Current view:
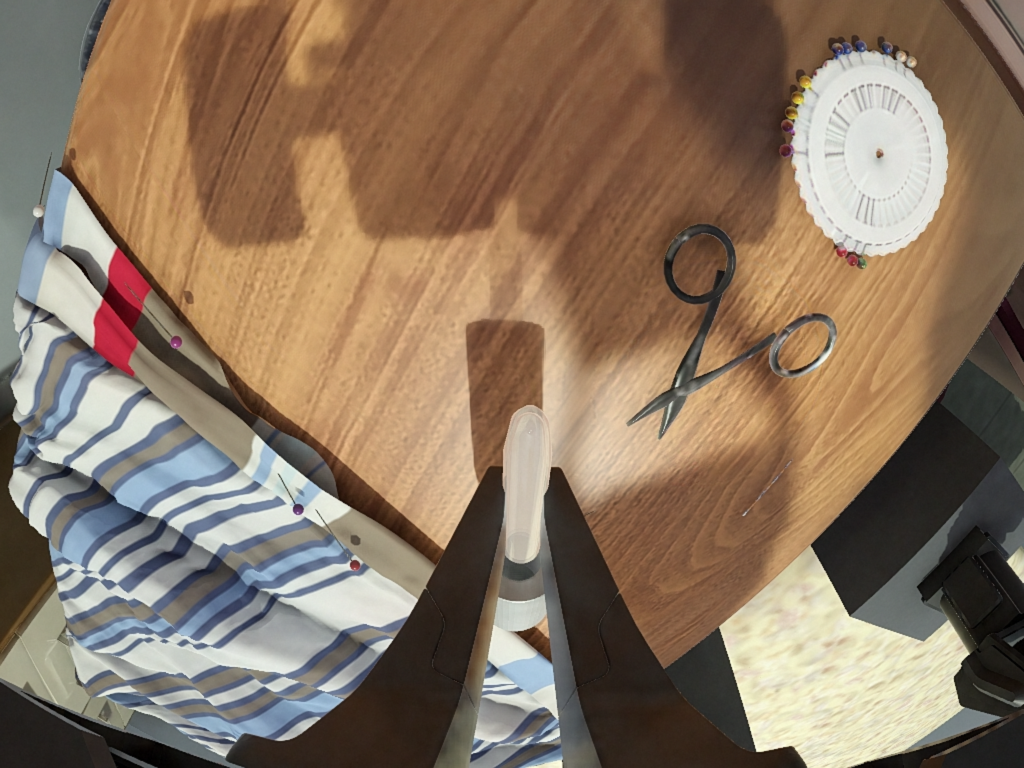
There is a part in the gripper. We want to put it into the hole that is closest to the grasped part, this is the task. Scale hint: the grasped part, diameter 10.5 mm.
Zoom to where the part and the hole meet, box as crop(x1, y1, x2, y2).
crop(460, 470, 610, 620)
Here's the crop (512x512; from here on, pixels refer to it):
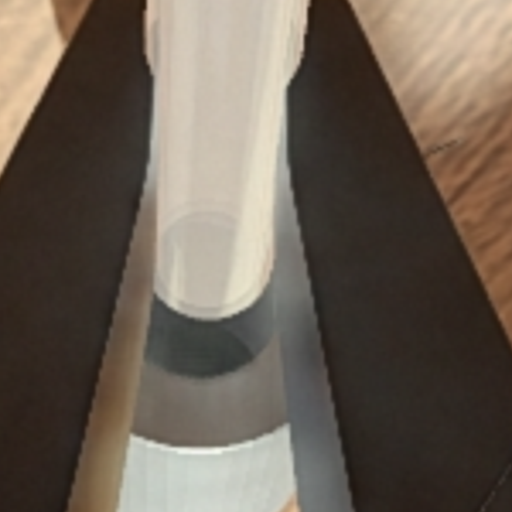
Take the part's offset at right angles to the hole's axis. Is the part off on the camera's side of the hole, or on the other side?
the other side
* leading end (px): (208, 258)
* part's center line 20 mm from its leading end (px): (214, 171)
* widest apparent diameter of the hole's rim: 167 px
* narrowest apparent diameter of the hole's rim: 155 px
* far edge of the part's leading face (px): (213, 199)
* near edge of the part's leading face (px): (202, 319)
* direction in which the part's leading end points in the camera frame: [-0.01, 0.60, 0.80]
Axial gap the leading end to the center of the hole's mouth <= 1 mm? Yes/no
yes
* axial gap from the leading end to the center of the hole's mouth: 0 mm
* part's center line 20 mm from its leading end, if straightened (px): (216, 167)
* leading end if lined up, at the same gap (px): (199, 298)
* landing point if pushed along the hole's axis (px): (208, 259)
